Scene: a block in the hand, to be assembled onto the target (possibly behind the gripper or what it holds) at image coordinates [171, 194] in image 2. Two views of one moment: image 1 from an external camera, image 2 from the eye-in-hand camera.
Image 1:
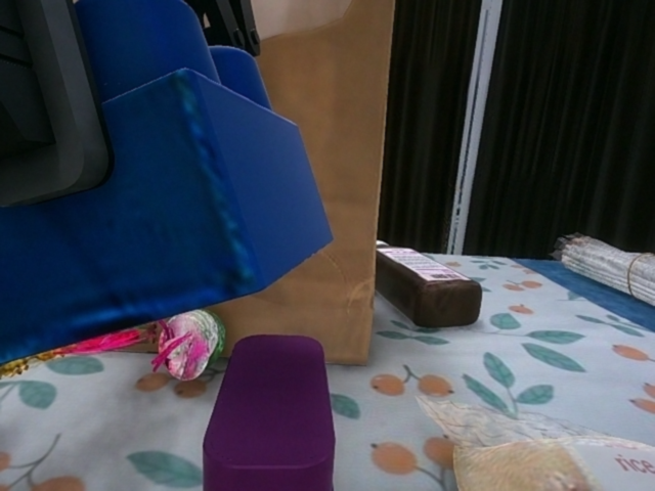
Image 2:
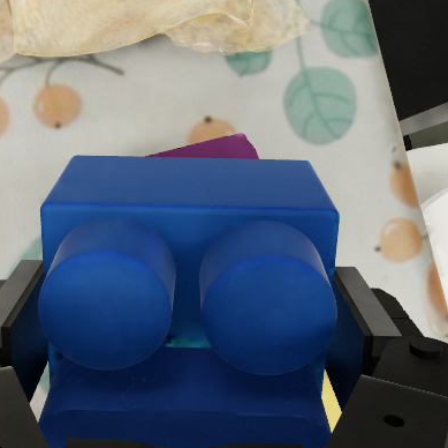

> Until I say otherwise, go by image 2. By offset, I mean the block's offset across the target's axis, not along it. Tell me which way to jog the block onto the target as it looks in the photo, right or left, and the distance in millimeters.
Left, 4 millimeters
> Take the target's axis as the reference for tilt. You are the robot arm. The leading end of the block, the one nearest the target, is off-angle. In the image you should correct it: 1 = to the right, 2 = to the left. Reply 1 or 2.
2
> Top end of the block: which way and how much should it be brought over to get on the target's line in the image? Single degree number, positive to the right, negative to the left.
4°
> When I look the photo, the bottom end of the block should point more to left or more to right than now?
left
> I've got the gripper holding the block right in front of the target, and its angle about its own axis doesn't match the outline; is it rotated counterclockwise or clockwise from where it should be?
It's rotated 15° clockwise from where it should be.
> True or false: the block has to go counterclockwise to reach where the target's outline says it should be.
True.
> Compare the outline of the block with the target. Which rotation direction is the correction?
Counterclockwise
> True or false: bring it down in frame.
False
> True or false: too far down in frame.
True
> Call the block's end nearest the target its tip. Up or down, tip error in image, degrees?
Up 22°
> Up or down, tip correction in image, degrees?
Down 22°
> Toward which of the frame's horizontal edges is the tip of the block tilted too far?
Toward the top edge
